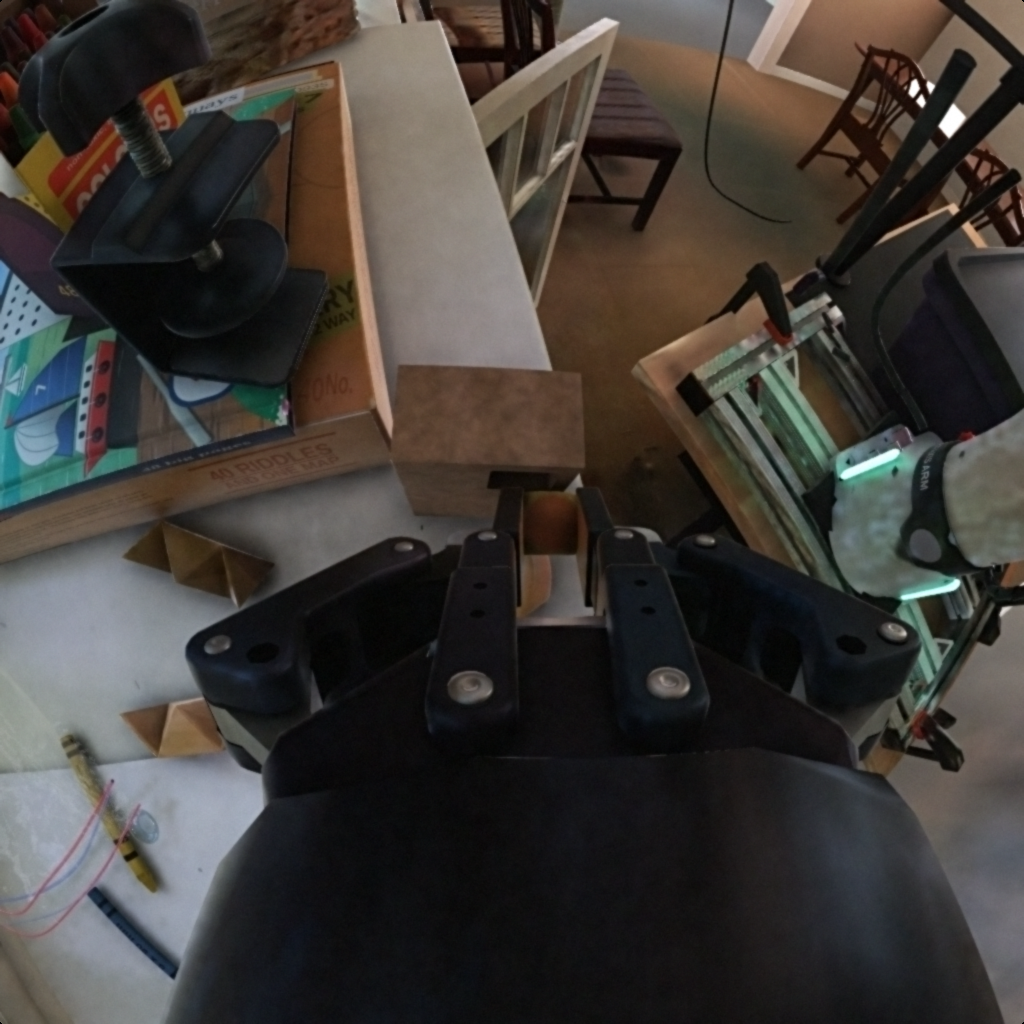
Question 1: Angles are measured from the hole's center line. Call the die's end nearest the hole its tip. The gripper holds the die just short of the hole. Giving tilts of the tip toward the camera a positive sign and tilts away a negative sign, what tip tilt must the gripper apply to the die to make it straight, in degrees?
-7°
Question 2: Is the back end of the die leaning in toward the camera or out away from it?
away
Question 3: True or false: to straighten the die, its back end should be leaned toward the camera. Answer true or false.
true
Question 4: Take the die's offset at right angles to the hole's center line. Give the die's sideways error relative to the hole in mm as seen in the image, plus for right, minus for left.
+7.4 mm
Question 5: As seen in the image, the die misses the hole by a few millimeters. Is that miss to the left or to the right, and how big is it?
To the right, 7.4 mm
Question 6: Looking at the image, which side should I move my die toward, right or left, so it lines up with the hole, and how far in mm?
Left, 7.4 mm
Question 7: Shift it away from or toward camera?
Toward
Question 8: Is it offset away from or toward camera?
Away
